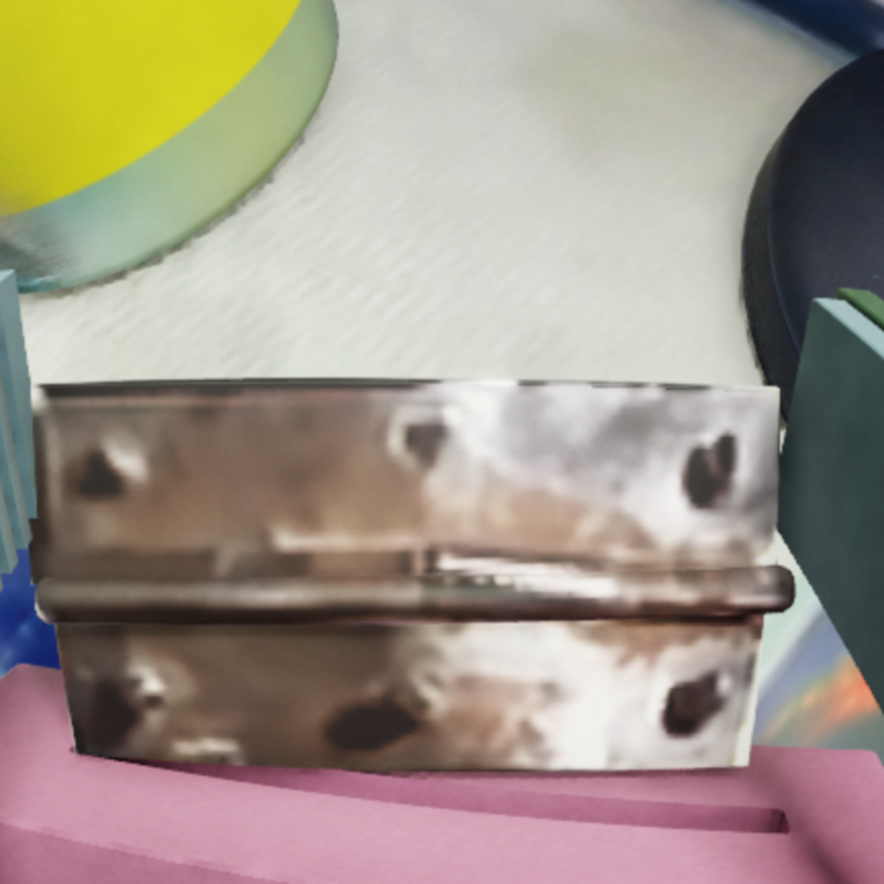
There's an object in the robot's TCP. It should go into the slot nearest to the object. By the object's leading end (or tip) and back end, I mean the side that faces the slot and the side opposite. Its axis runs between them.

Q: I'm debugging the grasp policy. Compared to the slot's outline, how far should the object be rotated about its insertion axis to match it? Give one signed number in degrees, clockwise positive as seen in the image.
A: 10.2°
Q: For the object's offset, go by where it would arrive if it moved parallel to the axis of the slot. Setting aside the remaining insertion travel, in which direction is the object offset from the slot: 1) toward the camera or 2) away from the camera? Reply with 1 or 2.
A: 2
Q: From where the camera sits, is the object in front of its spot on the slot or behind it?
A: behind
